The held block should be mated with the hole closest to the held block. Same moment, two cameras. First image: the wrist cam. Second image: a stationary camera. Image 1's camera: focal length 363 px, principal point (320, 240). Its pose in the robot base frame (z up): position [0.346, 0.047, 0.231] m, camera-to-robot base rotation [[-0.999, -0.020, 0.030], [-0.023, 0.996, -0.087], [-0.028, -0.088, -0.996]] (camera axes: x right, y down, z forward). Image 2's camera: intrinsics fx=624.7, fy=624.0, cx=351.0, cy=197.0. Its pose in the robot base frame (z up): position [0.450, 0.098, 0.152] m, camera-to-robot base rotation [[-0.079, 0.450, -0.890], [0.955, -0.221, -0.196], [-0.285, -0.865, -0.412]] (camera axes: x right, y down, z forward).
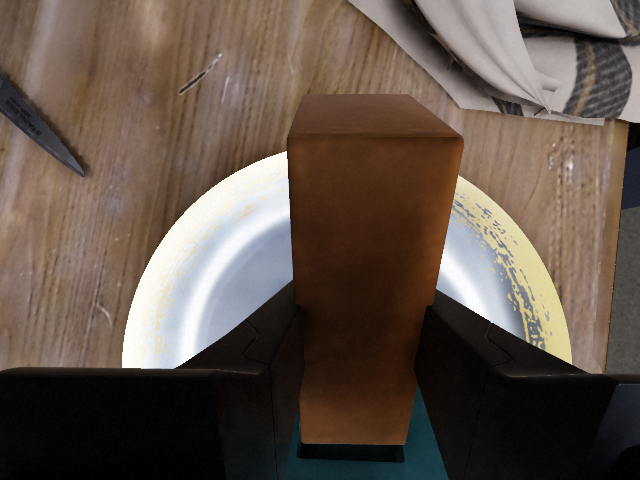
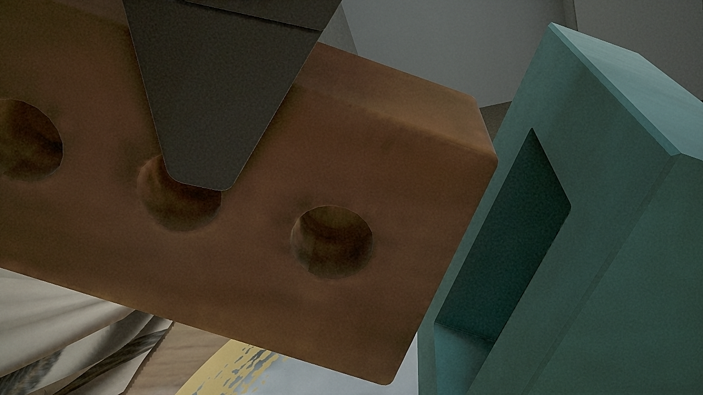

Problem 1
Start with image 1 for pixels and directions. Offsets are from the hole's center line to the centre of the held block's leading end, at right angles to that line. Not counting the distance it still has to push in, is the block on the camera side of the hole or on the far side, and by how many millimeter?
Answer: On the camera side, 5 mm.
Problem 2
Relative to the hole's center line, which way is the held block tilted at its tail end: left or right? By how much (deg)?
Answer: 0°
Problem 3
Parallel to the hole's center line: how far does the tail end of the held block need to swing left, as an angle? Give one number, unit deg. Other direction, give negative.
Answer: 0
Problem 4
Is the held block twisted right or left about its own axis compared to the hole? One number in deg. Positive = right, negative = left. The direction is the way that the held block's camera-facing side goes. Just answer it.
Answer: +1
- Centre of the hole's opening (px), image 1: (348, 389)
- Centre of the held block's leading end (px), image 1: (349, 377)
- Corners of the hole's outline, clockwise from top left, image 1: (307, 337), (385, 340), (405, 462), (296, 458)
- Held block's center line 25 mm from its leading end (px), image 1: (351, 330)
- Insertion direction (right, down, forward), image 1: [0.00, 0.87, 0.50]
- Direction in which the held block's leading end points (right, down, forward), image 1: [0.00, 0.86, 0.50]
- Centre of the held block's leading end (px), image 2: (436, 239)
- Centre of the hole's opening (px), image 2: (487, 278)
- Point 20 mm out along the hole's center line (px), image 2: (398, 249)
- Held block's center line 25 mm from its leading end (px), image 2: (321, 201)
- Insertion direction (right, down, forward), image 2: [0.95, 0.31, 0.07]
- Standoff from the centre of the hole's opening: 14 mm
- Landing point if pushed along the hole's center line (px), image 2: (497, 260)
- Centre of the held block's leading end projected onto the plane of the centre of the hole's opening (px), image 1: (347, 400)
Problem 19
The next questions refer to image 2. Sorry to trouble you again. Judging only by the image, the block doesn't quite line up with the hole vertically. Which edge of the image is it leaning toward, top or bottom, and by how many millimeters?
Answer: Top, 4 mm
